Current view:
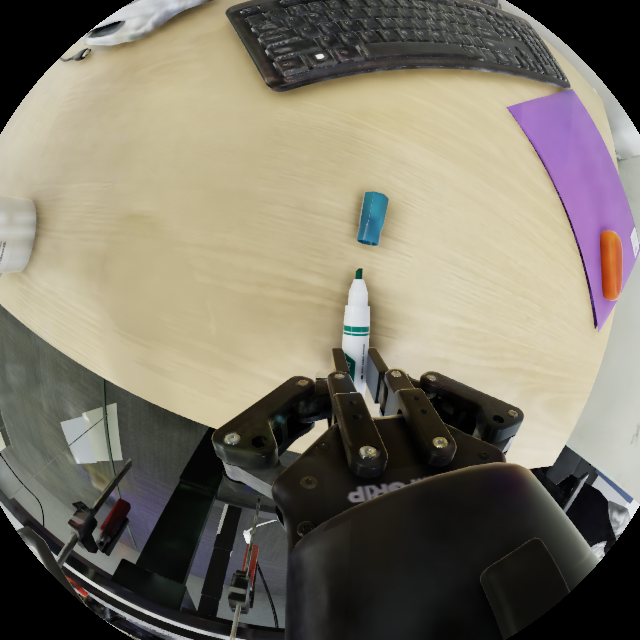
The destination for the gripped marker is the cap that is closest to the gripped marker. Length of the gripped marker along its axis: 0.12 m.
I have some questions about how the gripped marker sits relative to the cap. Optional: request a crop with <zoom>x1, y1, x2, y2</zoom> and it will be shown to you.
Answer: <zoom>320, 230, 420, 330</zoom>
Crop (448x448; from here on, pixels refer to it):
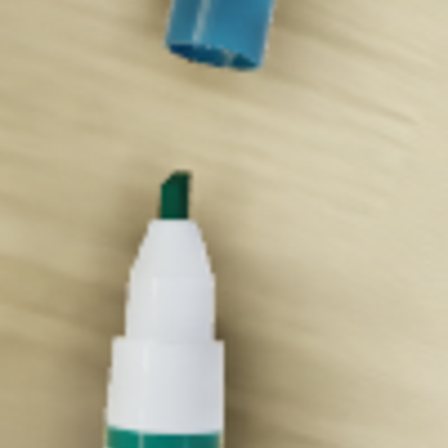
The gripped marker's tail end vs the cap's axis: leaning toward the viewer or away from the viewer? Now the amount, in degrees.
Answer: 0°
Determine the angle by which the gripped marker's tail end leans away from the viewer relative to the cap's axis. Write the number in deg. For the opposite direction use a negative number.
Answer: 0
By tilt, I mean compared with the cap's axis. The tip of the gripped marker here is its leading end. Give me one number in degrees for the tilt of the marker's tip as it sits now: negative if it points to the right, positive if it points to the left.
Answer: +10°
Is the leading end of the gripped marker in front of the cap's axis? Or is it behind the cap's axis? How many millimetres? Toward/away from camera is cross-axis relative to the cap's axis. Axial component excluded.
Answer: Unclear from this view: probably between 8 mm in front and 6 mm behind. I'd look again from closer, or from another side.
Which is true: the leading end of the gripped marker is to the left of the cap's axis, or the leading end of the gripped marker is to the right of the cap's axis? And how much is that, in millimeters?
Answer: left, 2 mm
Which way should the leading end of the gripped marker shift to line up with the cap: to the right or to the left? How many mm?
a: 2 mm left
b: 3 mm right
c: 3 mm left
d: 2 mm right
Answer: d
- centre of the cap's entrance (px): (212, 57)
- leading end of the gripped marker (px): (178, 170)
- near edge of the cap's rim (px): (214, 48)
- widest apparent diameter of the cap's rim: 91 px
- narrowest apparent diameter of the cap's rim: 17 px
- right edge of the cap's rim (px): (256, 66)
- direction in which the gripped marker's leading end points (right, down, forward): [0.04, -0.99, -0.12]
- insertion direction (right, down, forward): [0.20, -0.97, -0.14]
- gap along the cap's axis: 17 mm
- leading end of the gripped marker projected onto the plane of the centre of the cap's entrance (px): (201, 57)
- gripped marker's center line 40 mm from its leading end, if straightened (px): (120, 439)
